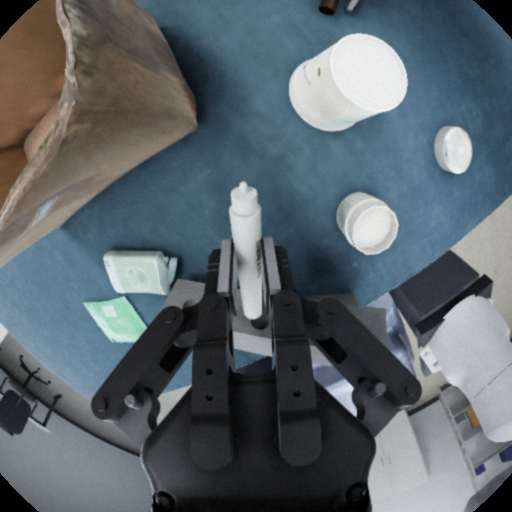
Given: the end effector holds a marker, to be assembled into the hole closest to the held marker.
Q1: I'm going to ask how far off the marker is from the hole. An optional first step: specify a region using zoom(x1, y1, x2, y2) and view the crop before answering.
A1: zoom(200, 240, 300, 340)
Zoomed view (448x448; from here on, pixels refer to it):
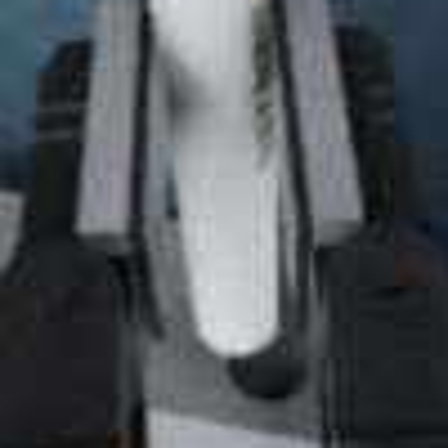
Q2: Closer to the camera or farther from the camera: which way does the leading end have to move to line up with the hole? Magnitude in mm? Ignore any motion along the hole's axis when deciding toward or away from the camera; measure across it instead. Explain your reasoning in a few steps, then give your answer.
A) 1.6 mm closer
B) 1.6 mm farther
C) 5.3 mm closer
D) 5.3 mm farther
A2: Leading end at (237, 319), hole at (270, 362)
Gap along the axis ≈ 9.7 mm
Pushed straight in, it lands at (244, 344)
Its miss has a component of 24.1 px farther from the camera
Scale that way ≈ 4.53 px/mm
Offset = 24.1 / 4.53 = 5.3 mm
So: C
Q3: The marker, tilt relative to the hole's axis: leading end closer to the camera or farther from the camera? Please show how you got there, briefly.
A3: If it were straight, the marker would be seen about 31° from end-on
It's seen about 27° from end-on
Its back end leans 31 - 27 = 4° closer to the camera, so its leading end points farther from the camera
So: Farther
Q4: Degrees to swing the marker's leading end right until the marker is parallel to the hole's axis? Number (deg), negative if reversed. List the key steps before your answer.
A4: Leading end at (237, 319)
50 mm back along its center line: (224, 164)
If it were straight, that would be at (187, 152)
The difference has a component of 32.5 px right
At about 6.84 px/mm, that's 32.5 / 6.84 = 4.8 mm
Its back end leans asin(4.8 / 50) = 6° that way, so its leading end points left
So: 6
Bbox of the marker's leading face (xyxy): [196, 284, 278, 356]
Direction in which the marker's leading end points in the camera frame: [0.03, 0.65, 0.76]
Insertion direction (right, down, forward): [0.14, 0.68, 0.72]
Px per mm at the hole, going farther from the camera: 4.6
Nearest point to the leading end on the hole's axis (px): (264, 338)
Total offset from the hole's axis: 6.6 mm
